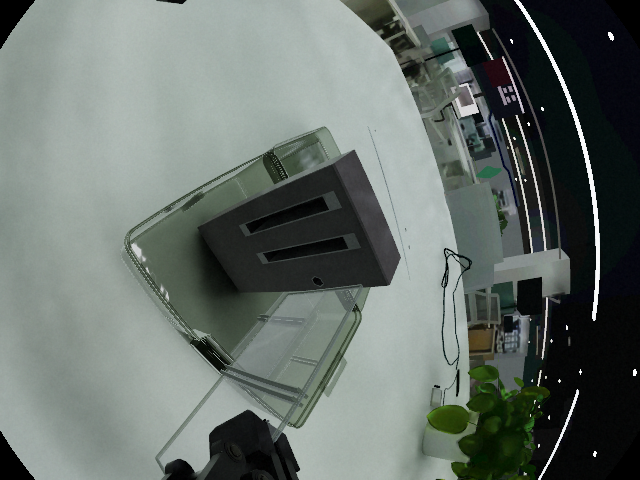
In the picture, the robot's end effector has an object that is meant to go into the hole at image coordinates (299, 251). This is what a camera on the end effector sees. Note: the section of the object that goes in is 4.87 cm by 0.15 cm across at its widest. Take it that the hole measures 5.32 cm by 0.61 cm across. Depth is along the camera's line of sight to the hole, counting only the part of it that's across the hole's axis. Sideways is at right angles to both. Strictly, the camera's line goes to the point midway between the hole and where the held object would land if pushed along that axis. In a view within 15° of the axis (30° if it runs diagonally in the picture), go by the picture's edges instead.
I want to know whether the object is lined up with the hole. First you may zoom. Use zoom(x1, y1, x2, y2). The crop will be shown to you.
zoom(130, 150, 460, 480)
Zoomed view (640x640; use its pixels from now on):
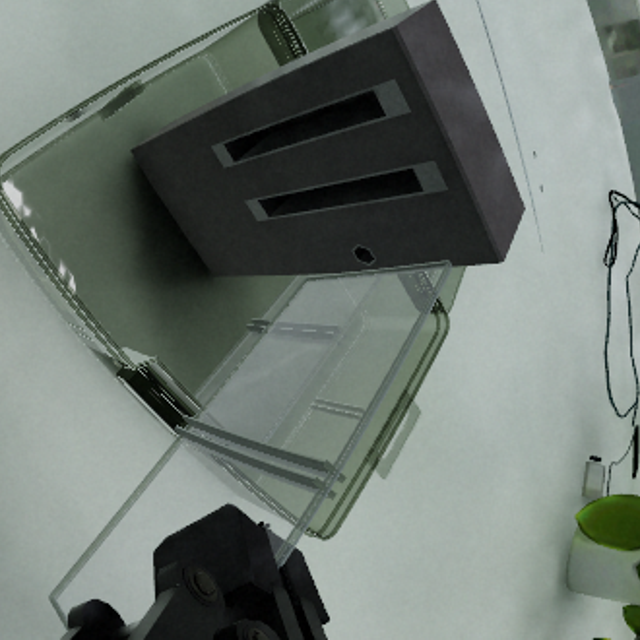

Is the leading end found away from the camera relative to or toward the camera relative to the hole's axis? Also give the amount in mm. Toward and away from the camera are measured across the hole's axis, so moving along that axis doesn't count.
away, 6.8 mm

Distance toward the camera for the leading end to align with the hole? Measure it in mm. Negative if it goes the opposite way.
6.8

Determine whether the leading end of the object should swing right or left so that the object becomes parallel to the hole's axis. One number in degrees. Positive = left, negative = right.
-1

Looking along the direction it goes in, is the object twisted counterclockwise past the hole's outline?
Yes.

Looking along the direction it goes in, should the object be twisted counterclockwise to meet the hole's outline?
No.
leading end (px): (370, 272)
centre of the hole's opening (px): (329, 196)
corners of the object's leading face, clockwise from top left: (305, 276), (451, 259), (454, 264), (308, 280)
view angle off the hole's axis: 50 degrees
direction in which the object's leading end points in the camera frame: [0.45, -0.54, 0.71]
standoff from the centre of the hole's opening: 5.3 mm
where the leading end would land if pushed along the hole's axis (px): (380, 258)
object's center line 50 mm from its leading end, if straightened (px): (253, 432)
